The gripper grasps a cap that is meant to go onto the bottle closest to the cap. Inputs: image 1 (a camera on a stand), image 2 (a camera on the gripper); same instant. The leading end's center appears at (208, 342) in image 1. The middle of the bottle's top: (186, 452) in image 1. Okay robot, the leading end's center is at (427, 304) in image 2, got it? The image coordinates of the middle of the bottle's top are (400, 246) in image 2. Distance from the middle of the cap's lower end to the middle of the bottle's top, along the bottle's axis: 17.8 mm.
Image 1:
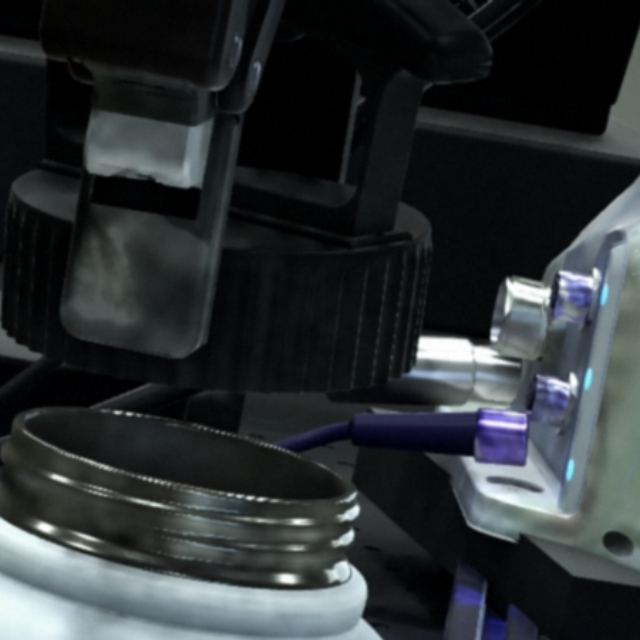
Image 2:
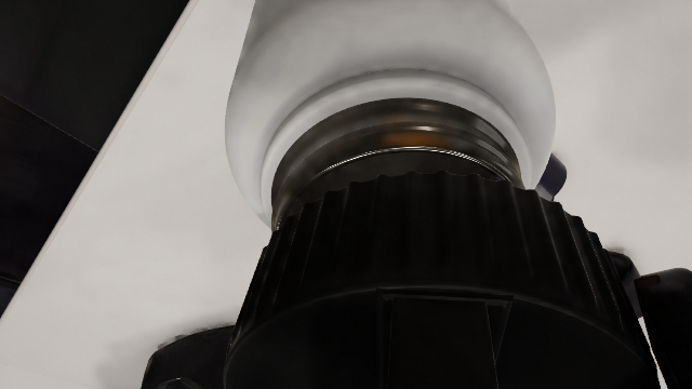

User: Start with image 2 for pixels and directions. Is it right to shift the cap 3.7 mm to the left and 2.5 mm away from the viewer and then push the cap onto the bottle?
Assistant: No. Swing the cap's tail end 7° to the right and 3° away from the viewer, pivoting on its leading end. Then make that move, and guide it straight on.

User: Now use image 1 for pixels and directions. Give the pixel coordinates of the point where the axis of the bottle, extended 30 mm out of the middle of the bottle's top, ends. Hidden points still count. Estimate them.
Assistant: (224, 274)

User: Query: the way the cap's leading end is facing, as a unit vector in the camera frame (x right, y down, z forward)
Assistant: [-0.09, 0.97, 0.24]

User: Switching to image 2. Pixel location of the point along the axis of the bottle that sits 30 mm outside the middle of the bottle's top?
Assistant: (416, 370)

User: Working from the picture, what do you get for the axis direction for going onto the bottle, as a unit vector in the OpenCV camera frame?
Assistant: [-0.02, -0.68, 0.73]

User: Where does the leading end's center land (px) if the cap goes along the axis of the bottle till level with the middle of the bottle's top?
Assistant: (416, 237)

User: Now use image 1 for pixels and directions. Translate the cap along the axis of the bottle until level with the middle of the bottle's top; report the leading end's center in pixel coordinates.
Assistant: (185, 447)
